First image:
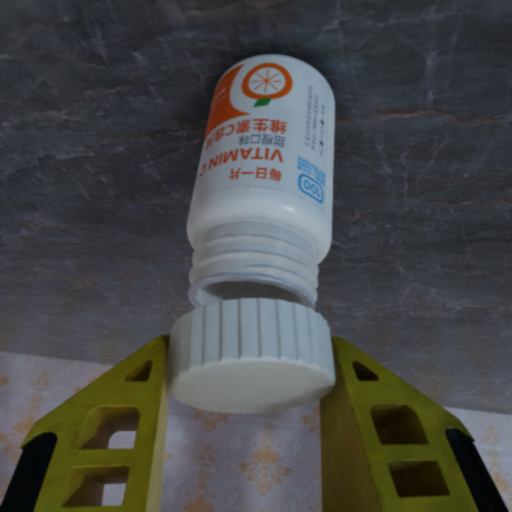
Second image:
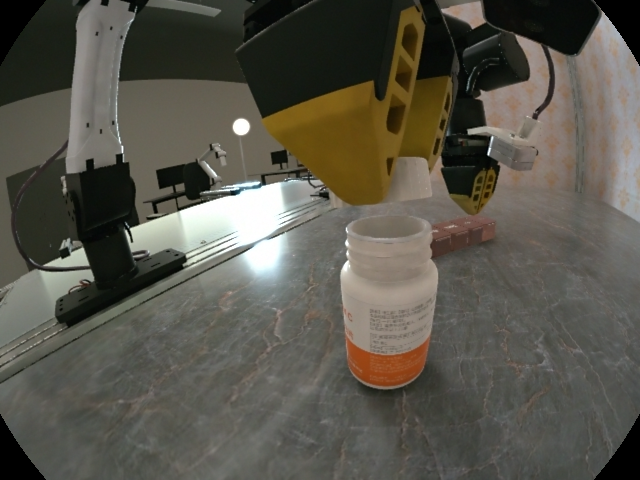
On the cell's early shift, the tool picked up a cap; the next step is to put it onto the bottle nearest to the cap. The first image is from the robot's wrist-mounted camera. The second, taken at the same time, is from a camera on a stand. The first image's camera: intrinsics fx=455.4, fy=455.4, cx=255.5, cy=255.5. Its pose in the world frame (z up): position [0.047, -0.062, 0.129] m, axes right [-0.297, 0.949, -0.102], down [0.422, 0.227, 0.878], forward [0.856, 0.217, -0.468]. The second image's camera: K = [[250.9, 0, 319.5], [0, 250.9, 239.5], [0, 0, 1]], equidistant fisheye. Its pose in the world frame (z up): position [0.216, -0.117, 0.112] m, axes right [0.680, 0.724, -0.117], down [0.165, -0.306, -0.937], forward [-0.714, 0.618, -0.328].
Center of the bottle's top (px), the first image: (250, 304)
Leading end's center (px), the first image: (250, 335)
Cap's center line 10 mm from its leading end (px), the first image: (251, 372)
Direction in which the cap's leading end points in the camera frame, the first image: [-0.03, -0.83, 0.56]
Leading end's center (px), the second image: (381, 201)
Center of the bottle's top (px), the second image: (388, 225)
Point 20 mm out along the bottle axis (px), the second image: (385, 176)
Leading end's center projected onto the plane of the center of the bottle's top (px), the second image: (382, 224)
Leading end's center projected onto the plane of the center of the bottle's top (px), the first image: (254, 301)
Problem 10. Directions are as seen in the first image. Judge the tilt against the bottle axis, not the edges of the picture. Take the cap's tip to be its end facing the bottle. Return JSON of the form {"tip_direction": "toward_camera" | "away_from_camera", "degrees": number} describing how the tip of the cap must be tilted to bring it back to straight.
{"tip_direction": "toward_camera", "degrees": 6.7}
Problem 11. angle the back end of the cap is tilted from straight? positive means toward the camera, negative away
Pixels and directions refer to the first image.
+6.7°
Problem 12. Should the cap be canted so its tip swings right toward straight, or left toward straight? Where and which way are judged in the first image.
Right
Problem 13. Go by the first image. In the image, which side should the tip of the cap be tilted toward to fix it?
Right
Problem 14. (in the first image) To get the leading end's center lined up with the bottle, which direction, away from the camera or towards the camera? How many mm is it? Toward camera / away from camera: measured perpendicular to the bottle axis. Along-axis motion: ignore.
2.8 mm away
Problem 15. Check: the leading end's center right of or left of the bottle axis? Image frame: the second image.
Left
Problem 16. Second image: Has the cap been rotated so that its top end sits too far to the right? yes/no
no
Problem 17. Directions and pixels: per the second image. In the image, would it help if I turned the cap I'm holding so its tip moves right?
No
